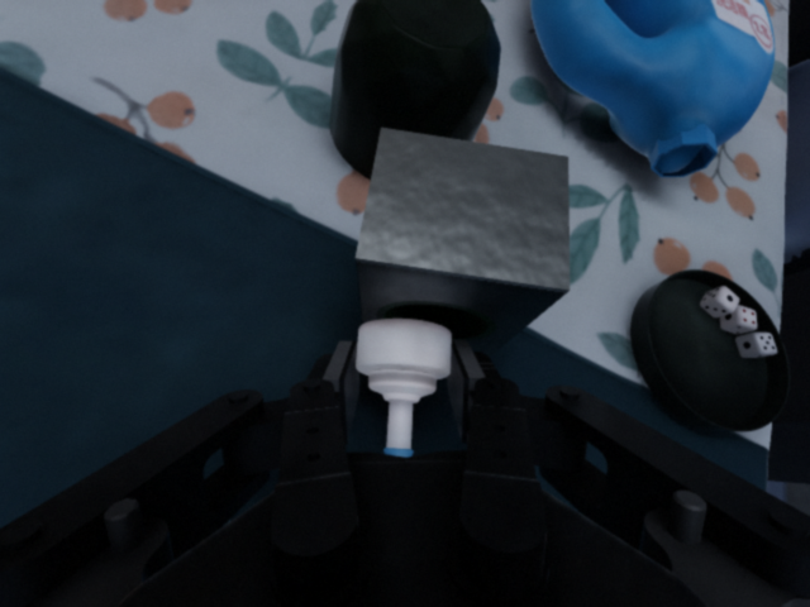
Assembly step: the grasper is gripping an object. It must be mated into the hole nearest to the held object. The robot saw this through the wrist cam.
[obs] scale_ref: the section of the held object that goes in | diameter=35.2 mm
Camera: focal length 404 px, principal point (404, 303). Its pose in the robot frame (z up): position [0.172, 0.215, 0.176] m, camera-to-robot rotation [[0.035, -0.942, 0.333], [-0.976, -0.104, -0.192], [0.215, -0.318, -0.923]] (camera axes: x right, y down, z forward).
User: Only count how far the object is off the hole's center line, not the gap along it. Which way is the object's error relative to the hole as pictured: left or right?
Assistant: Left

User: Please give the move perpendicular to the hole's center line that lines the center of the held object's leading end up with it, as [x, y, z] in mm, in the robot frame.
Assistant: [-0.8, -8.4, 11.2]

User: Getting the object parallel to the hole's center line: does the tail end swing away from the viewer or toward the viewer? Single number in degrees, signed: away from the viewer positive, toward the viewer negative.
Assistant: -1

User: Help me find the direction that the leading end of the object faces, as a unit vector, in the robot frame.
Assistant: [1.00, -0.02, -0.01]

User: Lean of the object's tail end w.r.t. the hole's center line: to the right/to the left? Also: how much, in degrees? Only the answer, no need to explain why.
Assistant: right, 5°

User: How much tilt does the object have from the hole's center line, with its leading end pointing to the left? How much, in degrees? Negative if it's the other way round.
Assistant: 5

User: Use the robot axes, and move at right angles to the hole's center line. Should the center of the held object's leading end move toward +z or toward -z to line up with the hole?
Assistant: +z

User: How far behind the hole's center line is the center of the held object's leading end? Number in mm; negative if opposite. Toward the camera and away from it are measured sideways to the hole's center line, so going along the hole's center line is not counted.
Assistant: 9

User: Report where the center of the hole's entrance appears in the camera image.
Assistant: (435, 323)

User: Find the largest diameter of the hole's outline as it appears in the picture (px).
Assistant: 104 px

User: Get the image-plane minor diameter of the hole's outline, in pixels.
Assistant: 33 px

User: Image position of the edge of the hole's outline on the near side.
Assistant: (439, 305)

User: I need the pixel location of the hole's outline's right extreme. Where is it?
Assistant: (487, 330)

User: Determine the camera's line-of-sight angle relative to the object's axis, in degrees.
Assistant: 74°

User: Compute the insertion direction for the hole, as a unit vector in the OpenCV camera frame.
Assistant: [0.13, -0.93, 0.35]

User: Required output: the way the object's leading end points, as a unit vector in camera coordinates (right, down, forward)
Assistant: [0.05, -0.94, 0.34]

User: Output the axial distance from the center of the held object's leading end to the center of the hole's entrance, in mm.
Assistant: 2 mm

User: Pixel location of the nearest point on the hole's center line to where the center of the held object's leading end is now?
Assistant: (434, 328)

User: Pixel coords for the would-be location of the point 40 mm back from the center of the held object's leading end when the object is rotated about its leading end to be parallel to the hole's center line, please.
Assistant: (389, 442)

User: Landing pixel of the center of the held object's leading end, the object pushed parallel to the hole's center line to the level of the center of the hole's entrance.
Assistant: (405, 327)
